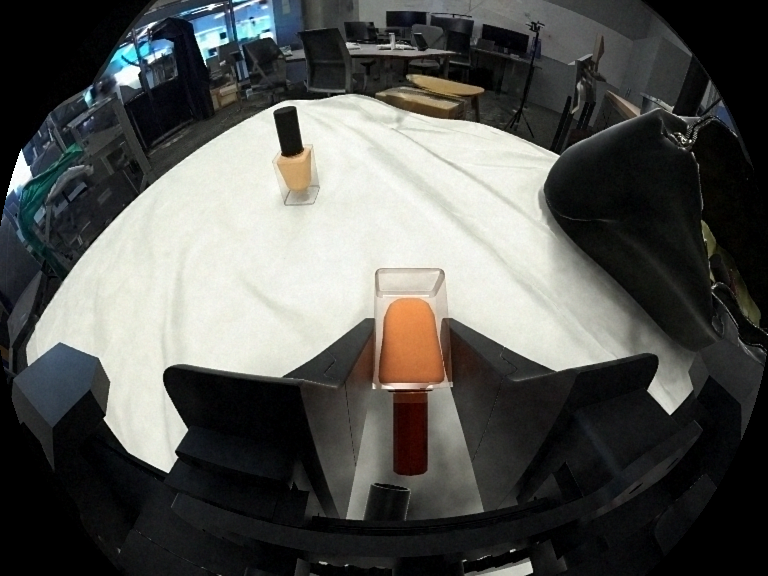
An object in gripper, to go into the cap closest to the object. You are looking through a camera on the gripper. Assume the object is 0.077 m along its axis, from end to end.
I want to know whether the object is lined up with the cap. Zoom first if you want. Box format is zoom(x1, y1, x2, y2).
zoom(270, 330, 470, 530)
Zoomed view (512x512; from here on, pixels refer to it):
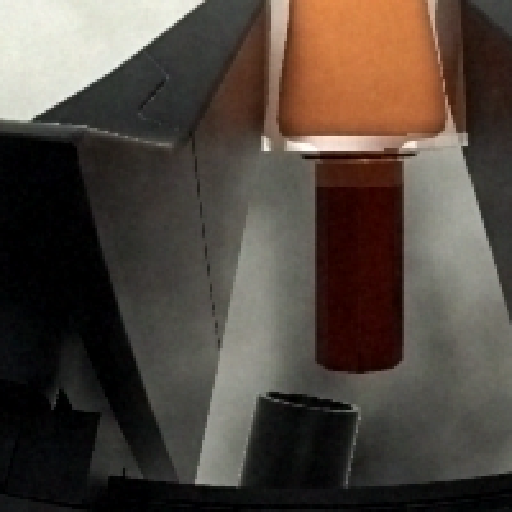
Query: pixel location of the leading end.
[359, 360]
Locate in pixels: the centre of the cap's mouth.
[309, 401]
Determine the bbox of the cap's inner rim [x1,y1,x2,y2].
[265, 392, 353, 409]
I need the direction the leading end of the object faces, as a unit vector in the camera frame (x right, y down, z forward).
[0.00, 0.93, -0.37]
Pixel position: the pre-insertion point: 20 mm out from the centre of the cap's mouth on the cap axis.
[330, 287]
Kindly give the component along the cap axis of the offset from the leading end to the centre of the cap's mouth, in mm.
8.8 mm
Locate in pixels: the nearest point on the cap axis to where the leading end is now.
[318, 351]
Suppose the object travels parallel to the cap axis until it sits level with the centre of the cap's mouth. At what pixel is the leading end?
[349, 415]
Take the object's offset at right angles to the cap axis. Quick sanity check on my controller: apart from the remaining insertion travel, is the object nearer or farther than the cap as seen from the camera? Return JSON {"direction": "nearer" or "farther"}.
{"direction": "nearer"}
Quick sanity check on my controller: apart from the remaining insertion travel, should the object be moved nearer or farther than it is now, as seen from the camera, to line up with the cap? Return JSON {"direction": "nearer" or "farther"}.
{"direction": "farther"}
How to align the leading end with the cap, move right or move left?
Left
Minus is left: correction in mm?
-6.4 mm
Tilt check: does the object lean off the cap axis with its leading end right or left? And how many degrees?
Right, 9°
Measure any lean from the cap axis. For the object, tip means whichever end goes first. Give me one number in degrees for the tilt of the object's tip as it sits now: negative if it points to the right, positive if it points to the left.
-9°
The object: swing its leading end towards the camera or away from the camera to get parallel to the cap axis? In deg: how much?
Towards, 14°
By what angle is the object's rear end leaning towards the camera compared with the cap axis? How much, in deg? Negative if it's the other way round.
+14
